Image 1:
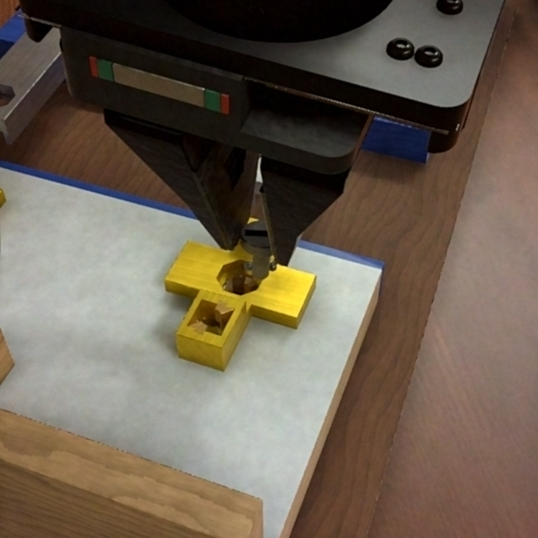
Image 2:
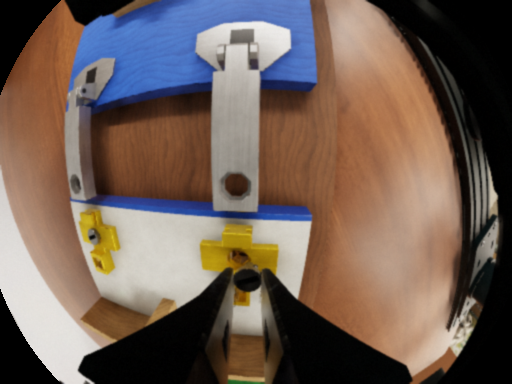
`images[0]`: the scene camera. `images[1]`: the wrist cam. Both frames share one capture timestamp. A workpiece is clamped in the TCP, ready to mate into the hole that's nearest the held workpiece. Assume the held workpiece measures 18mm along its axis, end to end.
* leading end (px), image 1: (260,276)
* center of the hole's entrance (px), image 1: (240,277)
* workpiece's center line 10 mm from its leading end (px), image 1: (261,253)
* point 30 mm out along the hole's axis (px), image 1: (237,213)
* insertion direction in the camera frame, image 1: [0.00, 0.67, 0.74]
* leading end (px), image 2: (249,265)
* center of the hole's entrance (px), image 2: (238,261)
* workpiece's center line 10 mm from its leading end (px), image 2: (248,273)
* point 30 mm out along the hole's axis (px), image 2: (230,294)
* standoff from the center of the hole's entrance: 3.5 mm
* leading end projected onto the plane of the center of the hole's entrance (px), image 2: (250,262)
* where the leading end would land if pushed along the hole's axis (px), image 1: (260,283)
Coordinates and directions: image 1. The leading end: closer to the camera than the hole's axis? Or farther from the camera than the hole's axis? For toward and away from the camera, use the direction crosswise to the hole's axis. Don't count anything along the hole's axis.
closer
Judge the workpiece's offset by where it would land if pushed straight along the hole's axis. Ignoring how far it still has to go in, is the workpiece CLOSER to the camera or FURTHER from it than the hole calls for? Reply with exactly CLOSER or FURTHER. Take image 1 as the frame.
CLOSER
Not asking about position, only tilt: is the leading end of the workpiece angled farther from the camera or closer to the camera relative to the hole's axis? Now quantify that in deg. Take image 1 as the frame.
8 degrees closer
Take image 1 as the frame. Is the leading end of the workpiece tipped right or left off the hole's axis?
left
